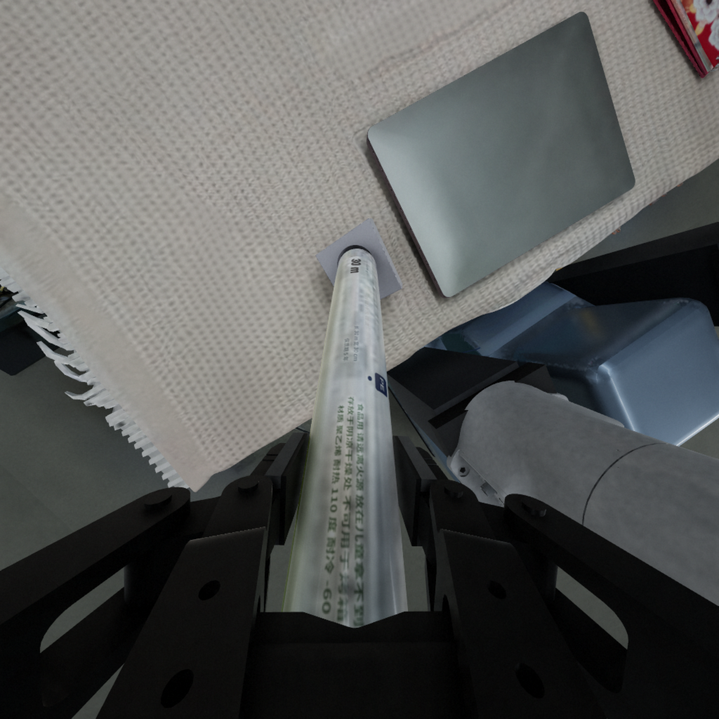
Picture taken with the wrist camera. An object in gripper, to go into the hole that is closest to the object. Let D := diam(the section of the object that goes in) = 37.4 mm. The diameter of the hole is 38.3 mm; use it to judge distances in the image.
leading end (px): [357, 267]
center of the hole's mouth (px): [355, 266]
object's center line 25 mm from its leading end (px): [356, 280]
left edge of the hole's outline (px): [337, 265]
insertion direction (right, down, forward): [0.20, -0.51, 0.84]
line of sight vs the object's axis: 26 degrees
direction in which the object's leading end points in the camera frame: [0.01, -0.75, 0.66]

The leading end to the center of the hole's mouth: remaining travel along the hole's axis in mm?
Can't tell exactly at this size: roughly 0 to 24 mm. A closer look would help.
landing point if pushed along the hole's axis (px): [358, 266]

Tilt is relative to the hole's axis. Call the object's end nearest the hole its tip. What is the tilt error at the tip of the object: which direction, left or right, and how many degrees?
Left, 10°

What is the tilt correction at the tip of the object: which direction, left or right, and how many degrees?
Right, 10°

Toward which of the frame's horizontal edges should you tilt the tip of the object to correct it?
Toward the bottom edge

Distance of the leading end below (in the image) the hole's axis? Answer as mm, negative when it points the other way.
0.1

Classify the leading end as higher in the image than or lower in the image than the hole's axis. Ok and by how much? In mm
0.1 mm lower

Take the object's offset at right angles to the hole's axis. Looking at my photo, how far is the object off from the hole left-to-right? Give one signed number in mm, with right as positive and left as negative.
+2.9 mm

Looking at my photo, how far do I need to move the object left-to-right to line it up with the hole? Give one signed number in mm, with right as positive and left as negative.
-2.9 mm
